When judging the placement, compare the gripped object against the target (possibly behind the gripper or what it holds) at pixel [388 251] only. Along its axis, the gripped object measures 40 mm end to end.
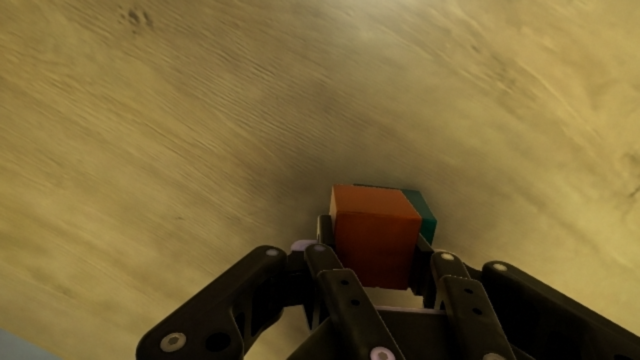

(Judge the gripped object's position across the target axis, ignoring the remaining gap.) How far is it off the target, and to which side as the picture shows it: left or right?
12 mm to the left
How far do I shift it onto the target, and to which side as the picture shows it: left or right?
12 mm to the right
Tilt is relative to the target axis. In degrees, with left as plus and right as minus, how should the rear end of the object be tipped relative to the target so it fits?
+5°
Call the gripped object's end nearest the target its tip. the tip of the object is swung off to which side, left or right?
left
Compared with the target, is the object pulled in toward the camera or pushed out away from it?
Pulled in
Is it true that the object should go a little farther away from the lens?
Yes
